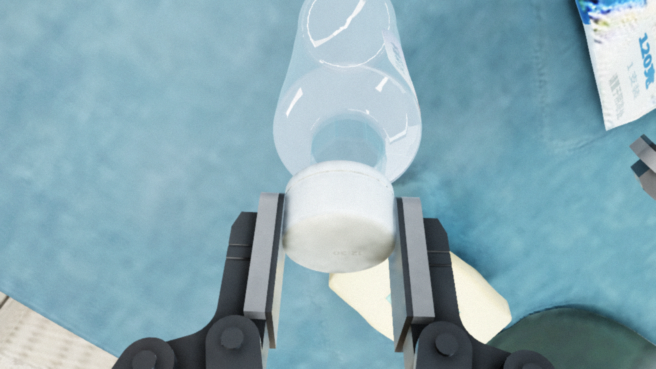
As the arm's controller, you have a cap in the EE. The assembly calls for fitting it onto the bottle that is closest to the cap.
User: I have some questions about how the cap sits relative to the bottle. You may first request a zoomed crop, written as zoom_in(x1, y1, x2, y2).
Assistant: zoom_in(220, 70, 450, 300)
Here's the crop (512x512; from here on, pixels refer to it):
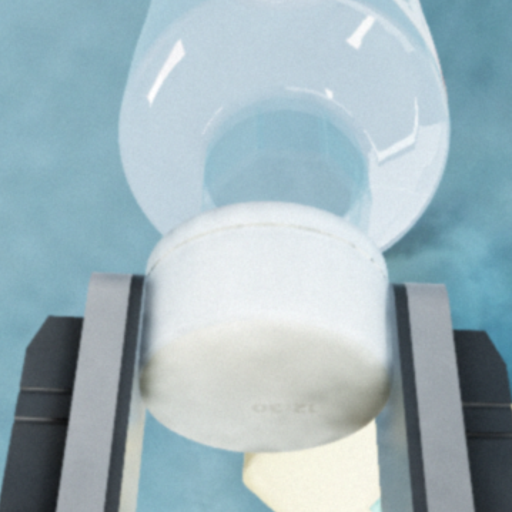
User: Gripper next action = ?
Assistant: Swing the cap's back end 21° nearer to the camera, pivoting on its leading end. Shift the cap 2.6 mm to the right and 3.4 mm further from the camera. Then slide it straight on.
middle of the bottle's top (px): [284, 225]
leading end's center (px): [266, 278]
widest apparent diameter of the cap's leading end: 241 px
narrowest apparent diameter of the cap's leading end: 146 px
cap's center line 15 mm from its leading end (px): [265, 375]
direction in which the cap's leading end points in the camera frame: [0.02, -0.79, 0.62]
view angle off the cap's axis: 53°
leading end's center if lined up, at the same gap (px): [285, 299]
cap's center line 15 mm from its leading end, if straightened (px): [265, 344]
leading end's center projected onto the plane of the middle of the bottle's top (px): [266, 205]
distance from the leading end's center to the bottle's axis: 4.2 mm
